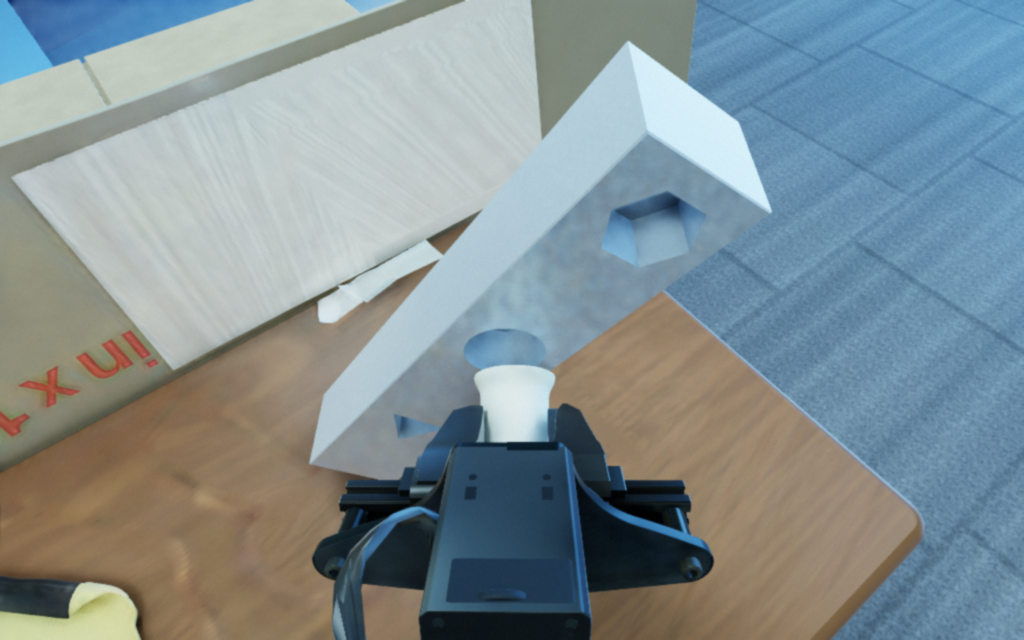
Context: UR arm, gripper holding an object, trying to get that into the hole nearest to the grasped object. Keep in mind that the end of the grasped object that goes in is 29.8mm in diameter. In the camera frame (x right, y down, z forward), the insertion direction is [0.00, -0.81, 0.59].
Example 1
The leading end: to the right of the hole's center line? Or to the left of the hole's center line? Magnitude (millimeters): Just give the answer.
Right, 3.7 mm
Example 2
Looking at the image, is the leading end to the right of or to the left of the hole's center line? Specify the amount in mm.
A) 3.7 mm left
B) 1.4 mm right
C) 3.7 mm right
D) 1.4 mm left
C
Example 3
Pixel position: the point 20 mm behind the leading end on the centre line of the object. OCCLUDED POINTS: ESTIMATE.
(514, 431)
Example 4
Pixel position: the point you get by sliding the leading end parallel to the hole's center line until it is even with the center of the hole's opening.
(514, 355)
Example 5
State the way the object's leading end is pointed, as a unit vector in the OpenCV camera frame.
[0.00, -0.92, 0.39]
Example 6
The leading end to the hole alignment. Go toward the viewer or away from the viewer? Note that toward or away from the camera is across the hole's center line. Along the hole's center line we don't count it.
Toward
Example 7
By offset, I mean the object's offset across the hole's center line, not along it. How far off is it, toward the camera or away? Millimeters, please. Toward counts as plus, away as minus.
-1.9 mm
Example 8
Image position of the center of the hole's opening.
(504, 352)
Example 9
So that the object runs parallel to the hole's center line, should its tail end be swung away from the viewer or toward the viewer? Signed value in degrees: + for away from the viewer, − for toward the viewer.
-13.1
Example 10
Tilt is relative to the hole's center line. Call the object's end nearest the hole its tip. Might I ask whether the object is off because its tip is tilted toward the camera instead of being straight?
Yes
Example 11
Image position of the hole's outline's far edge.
(505, 373)
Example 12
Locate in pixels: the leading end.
(514, 377)
